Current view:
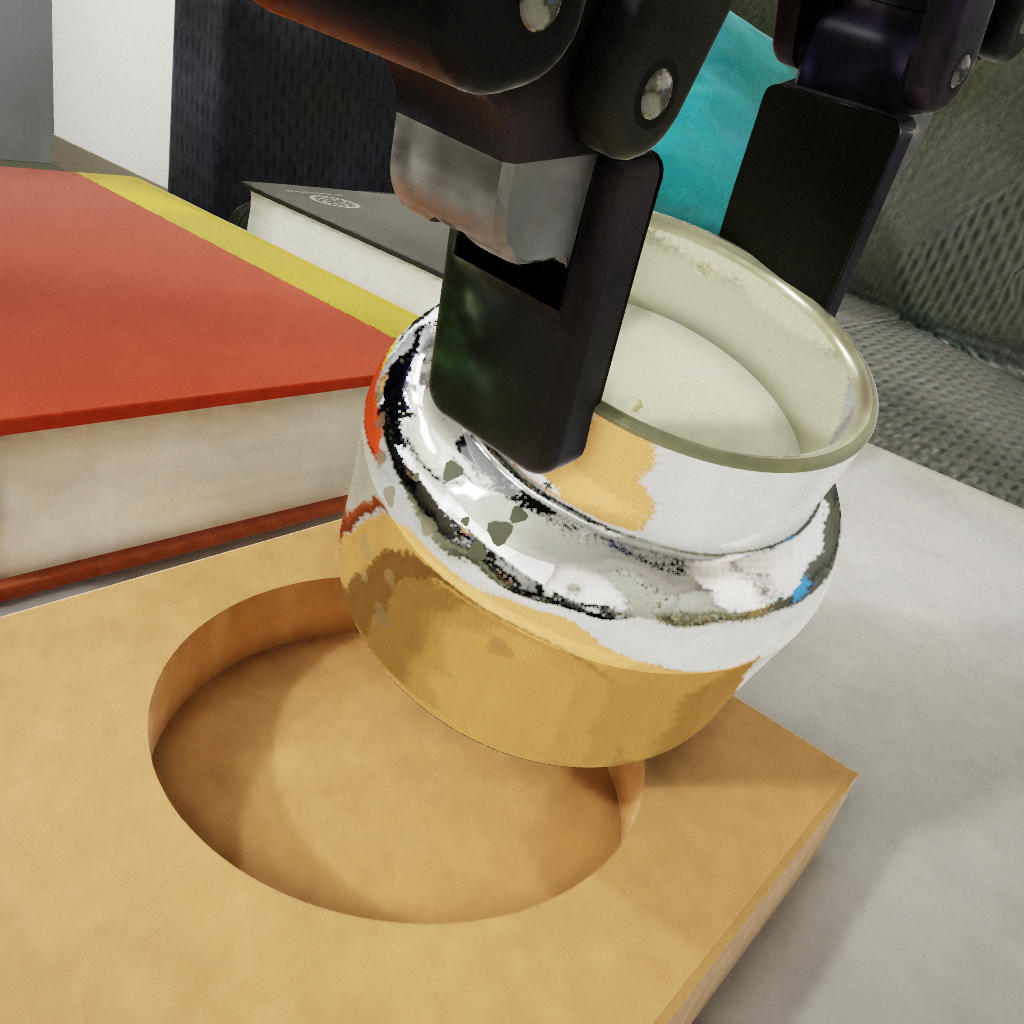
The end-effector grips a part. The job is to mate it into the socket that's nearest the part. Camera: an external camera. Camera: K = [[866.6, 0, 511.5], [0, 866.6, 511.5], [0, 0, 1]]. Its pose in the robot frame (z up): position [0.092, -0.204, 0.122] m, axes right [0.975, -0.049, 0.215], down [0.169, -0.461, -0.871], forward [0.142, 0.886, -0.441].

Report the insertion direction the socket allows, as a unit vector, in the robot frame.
[0.00, 0.00, -1.00]

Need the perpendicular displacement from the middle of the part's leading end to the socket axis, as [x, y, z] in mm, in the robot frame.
[-21.4, -20.9, 0.0]

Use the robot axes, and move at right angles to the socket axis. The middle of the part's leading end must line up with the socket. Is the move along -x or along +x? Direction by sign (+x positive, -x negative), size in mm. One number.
-21
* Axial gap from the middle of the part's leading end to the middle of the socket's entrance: 17 mm

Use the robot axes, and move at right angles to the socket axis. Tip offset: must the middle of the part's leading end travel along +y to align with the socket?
No
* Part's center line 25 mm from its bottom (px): [588, 494]
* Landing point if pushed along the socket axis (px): [522, 654]

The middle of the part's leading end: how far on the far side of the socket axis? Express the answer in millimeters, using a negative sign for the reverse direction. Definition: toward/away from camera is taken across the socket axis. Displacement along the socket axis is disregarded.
24

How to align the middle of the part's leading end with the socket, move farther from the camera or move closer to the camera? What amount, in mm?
24 mm closer

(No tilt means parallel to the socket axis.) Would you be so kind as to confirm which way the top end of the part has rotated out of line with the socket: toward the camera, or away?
Toward

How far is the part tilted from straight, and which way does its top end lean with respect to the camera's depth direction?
17.6 degrees, top end toward the camera
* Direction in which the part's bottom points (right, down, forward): [-0.30, 0.66, 0.69]

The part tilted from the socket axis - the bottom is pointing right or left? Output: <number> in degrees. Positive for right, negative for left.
-7.4

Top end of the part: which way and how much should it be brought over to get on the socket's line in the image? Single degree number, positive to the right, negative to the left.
-7.4°
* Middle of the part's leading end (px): [541, 583]
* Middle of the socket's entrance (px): [409, 709]
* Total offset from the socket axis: 30 mm
